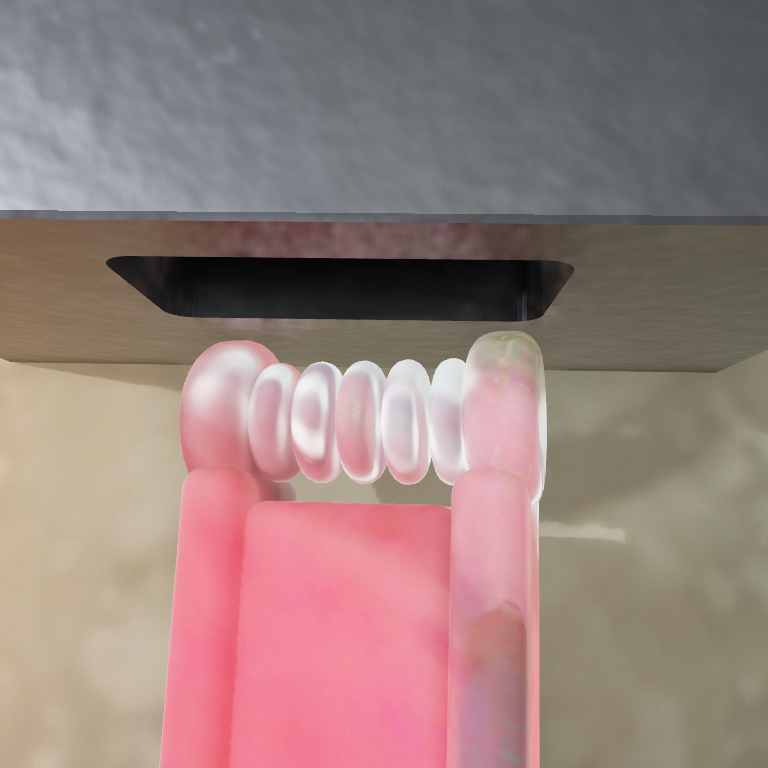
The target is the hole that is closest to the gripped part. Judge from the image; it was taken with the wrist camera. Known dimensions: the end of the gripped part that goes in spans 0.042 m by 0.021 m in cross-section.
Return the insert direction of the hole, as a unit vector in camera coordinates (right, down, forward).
[0.02, -0.99, 0.16]
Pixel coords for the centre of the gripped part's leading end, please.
(370, 338)
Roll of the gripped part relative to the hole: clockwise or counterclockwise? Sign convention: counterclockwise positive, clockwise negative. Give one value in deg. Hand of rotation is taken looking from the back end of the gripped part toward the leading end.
14
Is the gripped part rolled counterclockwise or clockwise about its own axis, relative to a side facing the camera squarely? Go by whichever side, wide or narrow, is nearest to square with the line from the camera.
counterclockwise
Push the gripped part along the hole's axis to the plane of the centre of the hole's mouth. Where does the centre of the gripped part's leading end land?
(370, 324)
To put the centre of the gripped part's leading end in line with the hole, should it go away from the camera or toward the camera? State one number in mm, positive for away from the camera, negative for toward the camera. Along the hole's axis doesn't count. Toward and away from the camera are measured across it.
-14.4
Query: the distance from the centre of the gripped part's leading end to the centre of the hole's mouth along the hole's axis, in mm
1.8 mm
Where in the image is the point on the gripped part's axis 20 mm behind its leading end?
(364, 500)
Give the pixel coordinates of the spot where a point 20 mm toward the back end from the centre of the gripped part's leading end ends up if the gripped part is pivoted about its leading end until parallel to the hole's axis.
(366, 500)
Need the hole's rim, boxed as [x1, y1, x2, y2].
[94, 255, 581, 321]
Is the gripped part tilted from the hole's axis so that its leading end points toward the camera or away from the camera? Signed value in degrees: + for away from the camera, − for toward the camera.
2
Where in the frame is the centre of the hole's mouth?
(345, 293)
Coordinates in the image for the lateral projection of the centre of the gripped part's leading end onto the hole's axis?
(345, 309)
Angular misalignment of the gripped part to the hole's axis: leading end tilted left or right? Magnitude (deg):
right, 1°
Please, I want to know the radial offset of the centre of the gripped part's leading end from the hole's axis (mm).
14.7 mm
